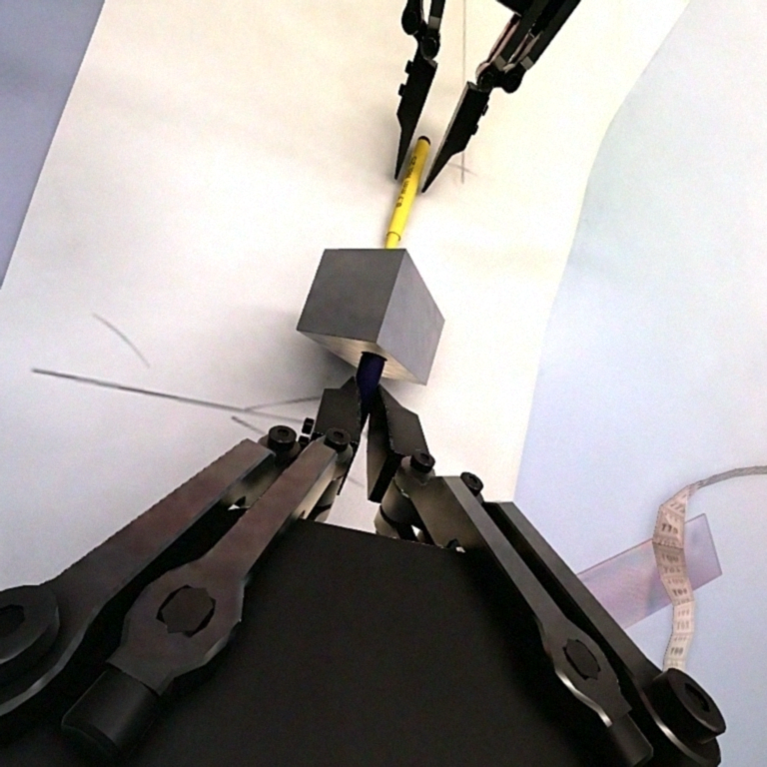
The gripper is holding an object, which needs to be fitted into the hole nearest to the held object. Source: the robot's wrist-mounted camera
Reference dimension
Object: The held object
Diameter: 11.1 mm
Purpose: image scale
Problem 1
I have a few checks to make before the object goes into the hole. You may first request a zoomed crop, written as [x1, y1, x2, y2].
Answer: [340, 320, 440, 420]
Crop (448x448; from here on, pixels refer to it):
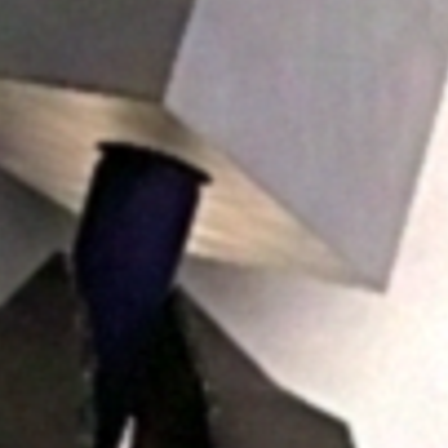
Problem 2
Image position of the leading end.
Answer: (151,169)
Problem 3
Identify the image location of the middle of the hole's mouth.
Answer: (153,163)
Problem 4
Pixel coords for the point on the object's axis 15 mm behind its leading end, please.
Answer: (108,311)
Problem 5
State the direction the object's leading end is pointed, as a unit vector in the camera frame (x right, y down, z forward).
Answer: [0.28, -0.95, 0.13]
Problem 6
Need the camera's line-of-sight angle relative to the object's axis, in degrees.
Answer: 78°
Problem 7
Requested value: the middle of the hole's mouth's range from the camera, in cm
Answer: 14.6 cm
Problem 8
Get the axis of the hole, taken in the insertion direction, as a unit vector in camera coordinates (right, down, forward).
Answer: [0.29, -0.95, 0.14]
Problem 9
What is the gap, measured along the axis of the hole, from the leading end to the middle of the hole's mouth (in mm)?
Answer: 2.4 mm
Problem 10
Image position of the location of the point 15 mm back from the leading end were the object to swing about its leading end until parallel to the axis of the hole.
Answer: (106,311)
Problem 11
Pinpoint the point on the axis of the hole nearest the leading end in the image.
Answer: (147,184)
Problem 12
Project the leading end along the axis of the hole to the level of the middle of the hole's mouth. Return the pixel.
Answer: (158,148)
